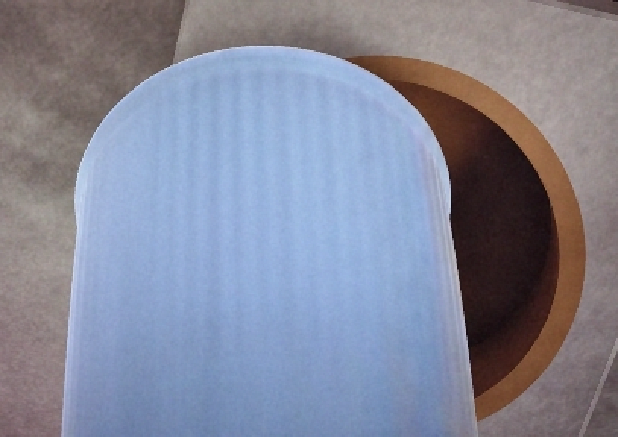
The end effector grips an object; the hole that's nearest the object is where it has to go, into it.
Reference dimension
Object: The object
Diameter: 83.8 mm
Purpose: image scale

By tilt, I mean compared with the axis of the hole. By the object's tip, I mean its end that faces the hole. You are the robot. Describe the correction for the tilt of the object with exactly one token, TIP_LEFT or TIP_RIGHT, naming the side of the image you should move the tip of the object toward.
TIP_RIGHT

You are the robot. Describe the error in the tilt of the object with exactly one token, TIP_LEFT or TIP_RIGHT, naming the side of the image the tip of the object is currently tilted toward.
TIP_LEFT

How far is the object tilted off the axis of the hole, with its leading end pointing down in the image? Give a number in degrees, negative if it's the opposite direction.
-23

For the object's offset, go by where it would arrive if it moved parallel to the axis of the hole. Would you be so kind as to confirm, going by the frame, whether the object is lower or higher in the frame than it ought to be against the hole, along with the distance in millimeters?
Higher, 13 mm

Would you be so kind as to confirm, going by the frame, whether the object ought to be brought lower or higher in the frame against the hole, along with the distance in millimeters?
Lower, 13 mm

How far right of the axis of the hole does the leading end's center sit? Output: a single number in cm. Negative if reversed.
-2.2

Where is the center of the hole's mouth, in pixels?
(372, 256)

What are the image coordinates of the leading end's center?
(262, 216)

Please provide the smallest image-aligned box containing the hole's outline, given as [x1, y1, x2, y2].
[207, 79, 559, 418]

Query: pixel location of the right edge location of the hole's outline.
(558, 270)

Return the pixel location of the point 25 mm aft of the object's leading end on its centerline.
(264, 288)

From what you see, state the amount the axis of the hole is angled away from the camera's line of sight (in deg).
17

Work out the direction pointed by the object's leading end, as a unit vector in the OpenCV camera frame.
[0.01, -0.59, 0.81]

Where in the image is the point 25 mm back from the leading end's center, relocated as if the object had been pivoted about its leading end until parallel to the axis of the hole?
(228, 242)

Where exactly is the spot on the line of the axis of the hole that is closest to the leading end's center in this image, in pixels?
(359, 279)

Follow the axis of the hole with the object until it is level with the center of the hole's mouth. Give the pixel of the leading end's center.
(284, 199)
